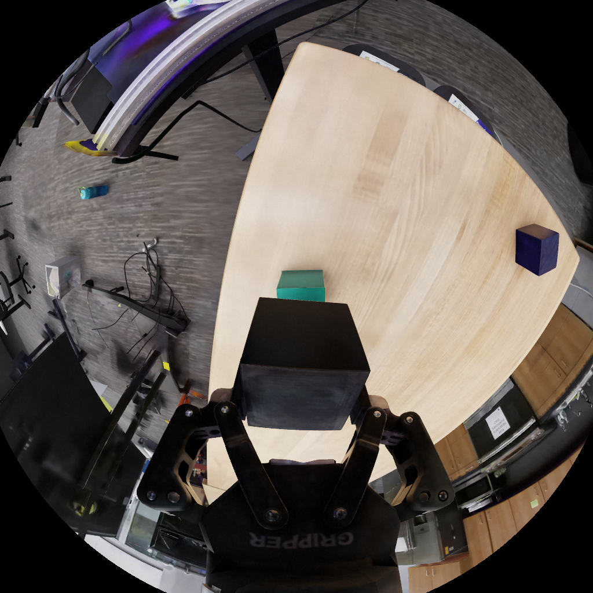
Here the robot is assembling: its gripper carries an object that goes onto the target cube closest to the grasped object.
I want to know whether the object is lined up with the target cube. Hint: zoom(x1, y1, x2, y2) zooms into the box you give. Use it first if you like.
zoom(240, 260, 420, 440)
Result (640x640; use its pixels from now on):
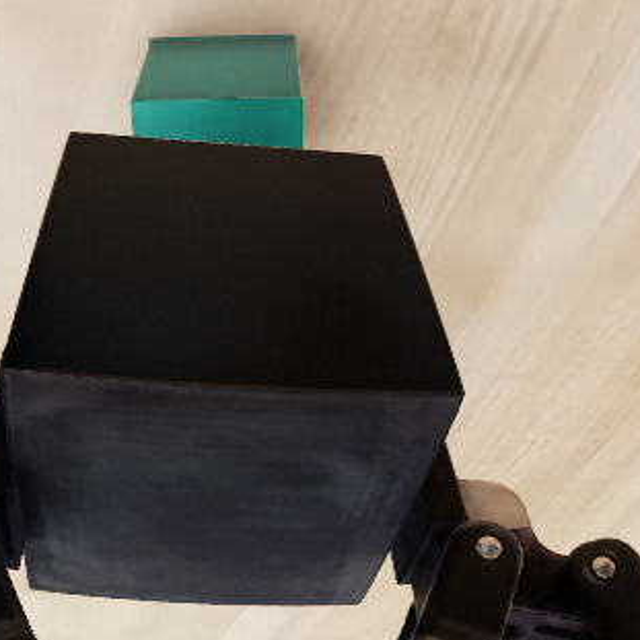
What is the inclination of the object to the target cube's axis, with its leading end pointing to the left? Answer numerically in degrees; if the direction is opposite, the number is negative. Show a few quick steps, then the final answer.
Leading end at (212, 266)
50 mm back along its center line: (214, 439)
If it were straight, that would be at (196, 435)
The difference has a component of 18.6 px to the right
At about 5.61 px/mm, that's 18.6 / 5.61 = 3.3 mm
Its rear end leans asin(3.3 / 50) = 4° that way, so its leading end points to the left
Final answer: 4
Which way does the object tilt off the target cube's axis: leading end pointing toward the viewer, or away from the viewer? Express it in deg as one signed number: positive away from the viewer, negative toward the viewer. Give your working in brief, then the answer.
If it were straight, the object would be seen about 38° from end-on
It's seen about 39° from end-on
Its rear end leans 39 - 38 = 1° away from the viewer, so its leading end points toward the viewer
Final answer: -1
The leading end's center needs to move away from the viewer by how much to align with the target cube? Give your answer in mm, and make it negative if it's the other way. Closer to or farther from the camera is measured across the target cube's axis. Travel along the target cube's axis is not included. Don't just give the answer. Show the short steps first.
Leading end at (212, 266), target cube at (219, 177)
Gap along the axis ≈ 35.5 mm
Pushed straight on, it lands at (220, 185)
Its miss has a component of 7.6 px away from the viewer
Scale that way ≈ 3.23 px/mm
Offset = 7.6 / 3.23 = 2.4 mm
Final answer: -2.4
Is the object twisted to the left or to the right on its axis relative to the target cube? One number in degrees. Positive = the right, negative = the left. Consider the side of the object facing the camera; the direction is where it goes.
8
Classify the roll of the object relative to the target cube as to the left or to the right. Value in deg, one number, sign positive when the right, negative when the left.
8
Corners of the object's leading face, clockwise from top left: (67, 128), (383, 153), (327, 373), (69, 356)
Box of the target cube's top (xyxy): [127, 96, 304, 247]
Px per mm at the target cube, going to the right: 3.8
